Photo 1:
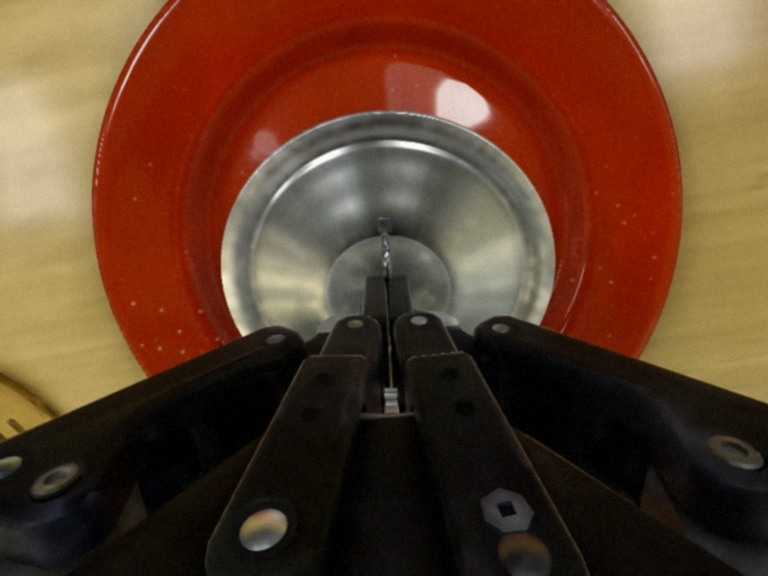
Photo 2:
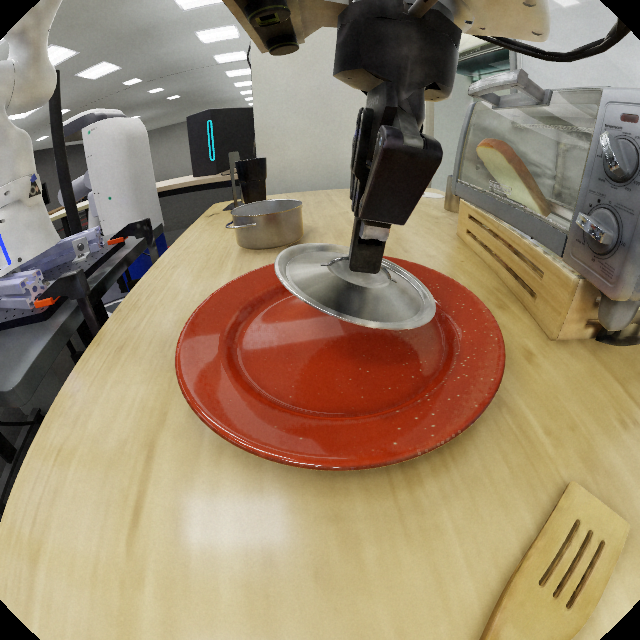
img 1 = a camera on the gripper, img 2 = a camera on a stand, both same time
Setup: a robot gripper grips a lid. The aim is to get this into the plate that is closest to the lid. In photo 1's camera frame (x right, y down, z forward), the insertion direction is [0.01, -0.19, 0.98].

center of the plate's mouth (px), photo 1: (386, 243)
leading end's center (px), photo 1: (387, 283)
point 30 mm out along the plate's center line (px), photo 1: (387, 250)
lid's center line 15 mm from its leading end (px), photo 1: (388, 302)
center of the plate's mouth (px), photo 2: (339, 312)
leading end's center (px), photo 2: (356, 282)
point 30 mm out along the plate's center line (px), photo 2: (338, 277)
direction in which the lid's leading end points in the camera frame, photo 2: [-0.23, 0.80, 0.55]
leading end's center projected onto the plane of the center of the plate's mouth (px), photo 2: (355, 311)
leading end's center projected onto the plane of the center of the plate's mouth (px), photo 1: (387, 273)
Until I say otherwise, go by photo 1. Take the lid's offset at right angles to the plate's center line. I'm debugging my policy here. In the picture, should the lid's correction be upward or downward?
Upward
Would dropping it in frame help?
No
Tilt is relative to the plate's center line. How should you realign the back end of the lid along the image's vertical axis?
Tilt it up
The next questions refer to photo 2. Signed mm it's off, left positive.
-13 mm
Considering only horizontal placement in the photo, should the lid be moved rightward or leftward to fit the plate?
It should be moved leftward.
